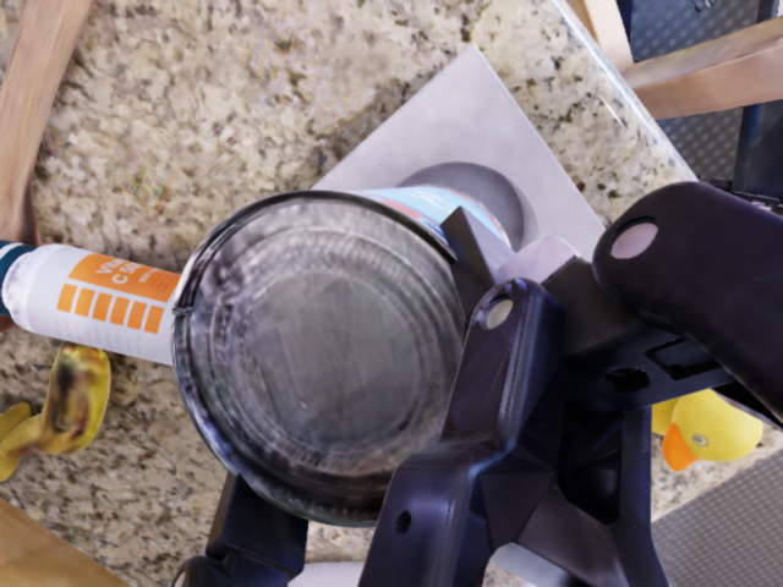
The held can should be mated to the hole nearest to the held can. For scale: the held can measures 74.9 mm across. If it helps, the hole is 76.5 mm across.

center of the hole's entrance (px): (453, 248)
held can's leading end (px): (425, 273)
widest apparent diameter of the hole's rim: 170 px
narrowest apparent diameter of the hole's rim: 162 px
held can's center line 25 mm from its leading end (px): (412, 285)
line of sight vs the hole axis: 16°
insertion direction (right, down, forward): [0.06, -0.35, 0.93]
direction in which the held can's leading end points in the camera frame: [0.26, -0.23, 0.94]
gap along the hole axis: 15.5 mm
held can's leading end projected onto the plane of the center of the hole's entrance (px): (425, 263)
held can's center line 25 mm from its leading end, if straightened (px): (426, 293)

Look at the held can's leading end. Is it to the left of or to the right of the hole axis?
left

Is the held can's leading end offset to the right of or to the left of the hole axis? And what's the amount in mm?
13.7 mm left

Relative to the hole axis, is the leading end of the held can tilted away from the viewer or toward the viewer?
away

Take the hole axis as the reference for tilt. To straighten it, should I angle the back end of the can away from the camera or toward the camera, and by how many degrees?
Away from the camera, 9 degrees

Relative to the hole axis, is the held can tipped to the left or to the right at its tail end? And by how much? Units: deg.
11° left

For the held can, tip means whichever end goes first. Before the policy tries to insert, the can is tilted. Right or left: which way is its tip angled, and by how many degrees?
Right, 11 degrees

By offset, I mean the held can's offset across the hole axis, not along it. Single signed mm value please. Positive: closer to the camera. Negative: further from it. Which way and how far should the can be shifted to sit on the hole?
4.9

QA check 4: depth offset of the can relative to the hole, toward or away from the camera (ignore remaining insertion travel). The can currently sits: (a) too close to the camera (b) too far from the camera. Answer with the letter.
b
